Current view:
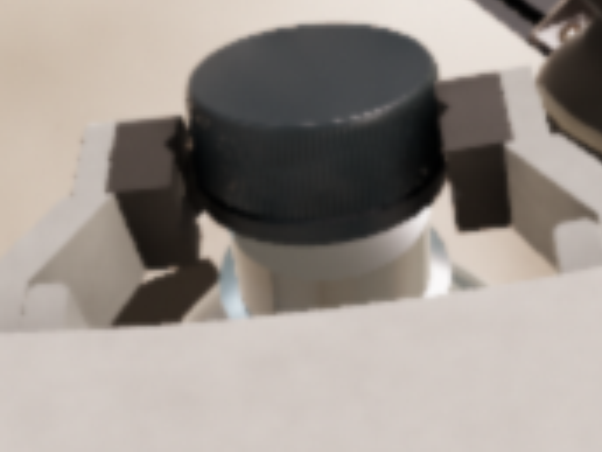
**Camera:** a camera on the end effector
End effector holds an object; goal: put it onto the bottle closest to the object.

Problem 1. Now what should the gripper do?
Tilt the object's back end 14° towards the camera, pivoting on its bottom. Then slide it straight on.
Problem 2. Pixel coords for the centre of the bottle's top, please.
(327, 204)
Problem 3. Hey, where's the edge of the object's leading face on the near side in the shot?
(328, 244)
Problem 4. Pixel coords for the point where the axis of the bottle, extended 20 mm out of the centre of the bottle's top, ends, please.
(318, 111)
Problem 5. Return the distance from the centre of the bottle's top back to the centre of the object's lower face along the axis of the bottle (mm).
6.4 mm
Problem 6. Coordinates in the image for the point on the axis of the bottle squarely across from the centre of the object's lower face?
(324, 176)
